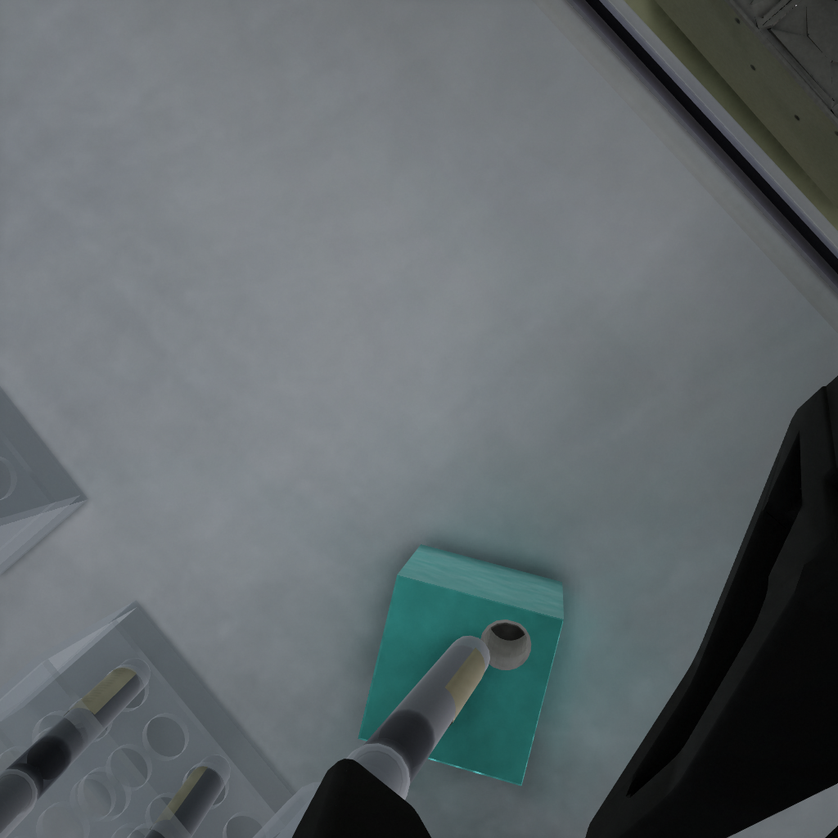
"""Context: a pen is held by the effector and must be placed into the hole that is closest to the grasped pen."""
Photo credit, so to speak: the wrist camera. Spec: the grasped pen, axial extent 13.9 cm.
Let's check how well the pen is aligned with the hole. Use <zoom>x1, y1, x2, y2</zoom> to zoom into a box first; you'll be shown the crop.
<zoom>370, 570, 540, 740</zoom>
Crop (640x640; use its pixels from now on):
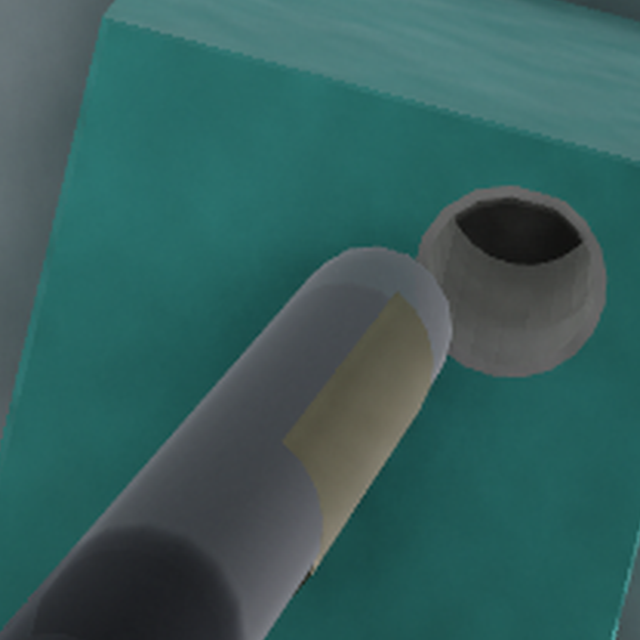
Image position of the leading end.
[382, 314]
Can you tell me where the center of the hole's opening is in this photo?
[508, 279]
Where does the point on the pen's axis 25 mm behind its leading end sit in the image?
[301, 420]
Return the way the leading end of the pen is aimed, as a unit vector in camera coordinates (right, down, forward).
[0.23, -0.01, 0.97]
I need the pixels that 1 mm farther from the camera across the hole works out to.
15.7
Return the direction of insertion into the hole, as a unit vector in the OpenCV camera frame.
[0.13, -0.05, 0.99]
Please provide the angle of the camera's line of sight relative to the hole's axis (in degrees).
16
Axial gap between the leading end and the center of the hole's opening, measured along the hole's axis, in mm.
2.6 mm
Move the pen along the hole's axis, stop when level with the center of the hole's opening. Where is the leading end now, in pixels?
[386, 302]
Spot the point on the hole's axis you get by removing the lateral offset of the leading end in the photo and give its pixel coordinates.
[506, 291]
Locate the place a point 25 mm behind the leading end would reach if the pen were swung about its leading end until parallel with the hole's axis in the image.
[346, 439]
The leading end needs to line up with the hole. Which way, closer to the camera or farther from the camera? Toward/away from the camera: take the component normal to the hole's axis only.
closer
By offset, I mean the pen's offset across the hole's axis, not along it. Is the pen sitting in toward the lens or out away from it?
out
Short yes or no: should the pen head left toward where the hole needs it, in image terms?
No
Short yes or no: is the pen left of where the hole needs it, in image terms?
Yes
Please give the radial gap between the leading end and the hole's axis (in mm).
7.8
